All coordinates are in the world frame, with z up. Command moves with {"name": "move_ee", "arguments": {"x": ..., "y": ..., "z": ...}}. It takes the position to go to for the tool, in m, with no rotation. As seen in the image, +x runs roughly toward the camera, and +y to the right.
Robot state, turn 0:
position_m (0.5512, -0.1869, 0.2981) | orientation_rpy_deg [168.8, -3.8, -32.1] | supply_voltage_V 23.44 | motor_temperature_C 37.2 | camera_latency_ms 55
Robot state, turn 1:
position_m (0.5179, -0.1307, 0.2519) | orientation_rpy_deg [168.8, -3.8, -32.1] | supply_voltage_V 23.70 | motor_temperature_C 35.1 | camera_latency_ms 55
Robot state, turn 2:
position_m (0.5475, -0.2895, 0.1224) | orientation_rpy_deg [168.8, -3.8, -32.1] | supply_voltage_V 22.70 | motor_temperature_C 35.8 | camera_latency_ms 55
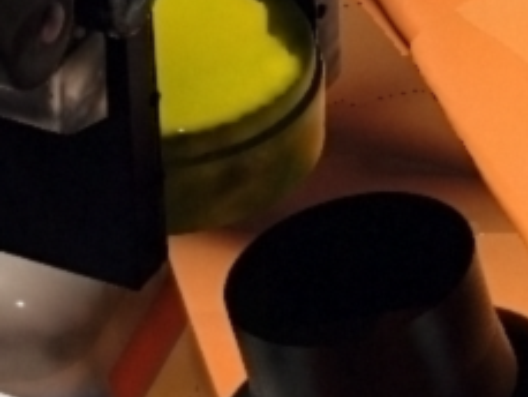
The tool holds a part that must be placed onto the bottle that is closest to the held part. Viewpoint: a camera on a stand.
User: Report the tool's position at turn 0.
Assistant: (0.5512, -0.1869, 0.2981)
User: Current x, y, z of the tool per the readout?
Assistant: (0.5475, -0.2895, 0.1224)
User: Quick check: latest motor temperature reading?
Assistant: 35.8 C
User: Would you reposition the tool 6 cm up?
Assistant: {"name": "move_ee", "arguments": {"x": 0.5475, "y": -0.2895, "z": 0.1824}}
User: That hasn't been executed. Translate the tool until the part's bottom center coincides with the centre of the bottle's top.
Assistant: {"name": "move_ee", "arguments": {"x": 0.5578, "y": -0.2708, "z": 0.1048}}
